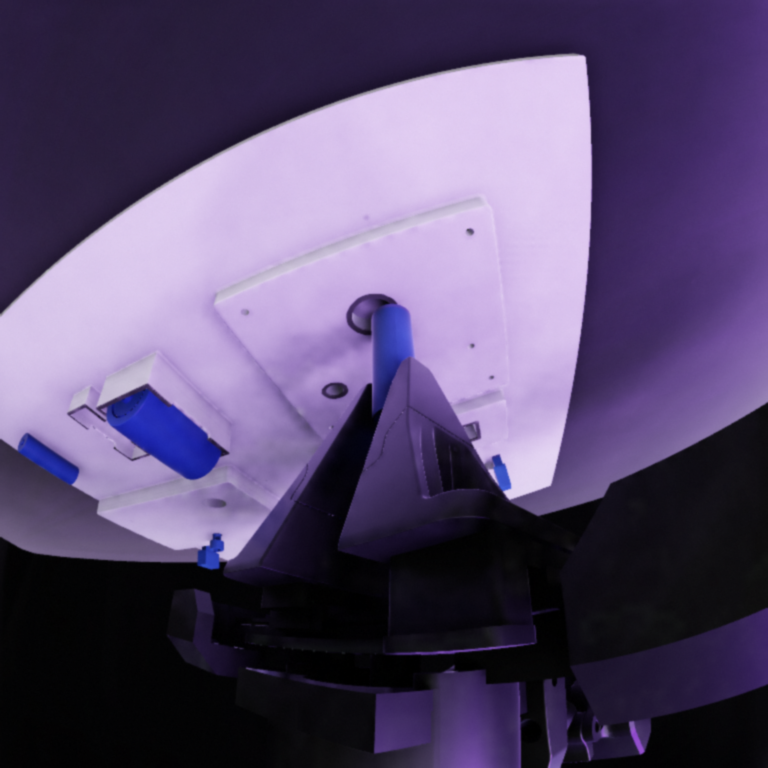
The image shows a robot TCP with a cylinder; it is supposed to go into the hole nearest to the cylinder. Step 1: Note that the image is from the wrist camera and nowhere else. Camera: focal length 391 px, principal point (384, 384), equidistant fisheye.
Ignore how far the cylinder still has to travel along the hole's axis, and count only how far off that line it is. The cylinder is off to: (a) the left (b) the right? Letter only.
b
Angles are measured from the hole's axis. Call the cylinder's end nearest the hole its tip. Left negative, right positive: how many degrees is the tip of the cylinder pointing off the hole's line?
7.5°
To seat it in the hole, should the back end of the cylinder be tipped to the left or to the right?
right
